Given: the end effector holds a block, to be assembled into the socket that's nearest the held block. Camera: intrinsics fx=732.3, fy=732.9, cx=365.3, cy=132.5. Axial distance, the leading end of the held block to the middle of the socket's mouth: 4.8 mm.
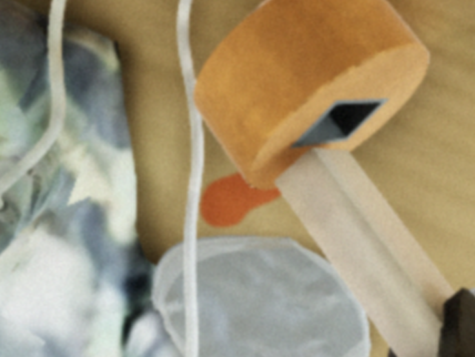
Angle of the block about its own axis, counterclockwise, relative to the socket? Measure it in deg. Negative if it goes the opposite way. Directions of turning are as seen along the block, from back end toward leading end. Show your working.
Across its leading end, its midline runs from [293, 181] to [330, 147]
Matched to the socket, that would run from [295, 180] to [328, 147]
So it's rolled about 9° clockwise
Final answer: -9

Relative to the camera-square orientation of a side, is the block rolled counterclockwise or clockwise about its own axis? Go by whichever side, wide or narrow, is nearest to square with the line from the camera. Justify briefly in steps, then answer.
Across its leading end, its midline runs from [293, 181] to [330, 147]
Square to the camera, that would run from [290, 180] to [333, 148]
So it's rolled about 20° counterclockwise
Final answer: Counterclockwise

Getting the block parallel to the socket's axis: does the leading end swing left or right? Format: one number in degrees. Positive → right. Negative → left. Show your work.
Leading end at [311, 164]
50 mm back along its center line: [426, 320]
If it were straight, that would be at [425, 321]
The difference has a component of 0.9 px right
At about 4.05 px/mm, that's 0.9 / 4.05 = 0.2 mm
Its back end leans asin(0.2 / 50) = 0° that way
Final answer: 0

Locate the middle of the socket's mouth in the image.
[341, 122]

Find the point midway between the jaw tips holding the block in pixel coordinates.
[456, 341]

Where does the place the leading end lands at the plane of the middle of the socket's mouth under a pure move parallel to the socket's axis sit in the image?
[301, 150]
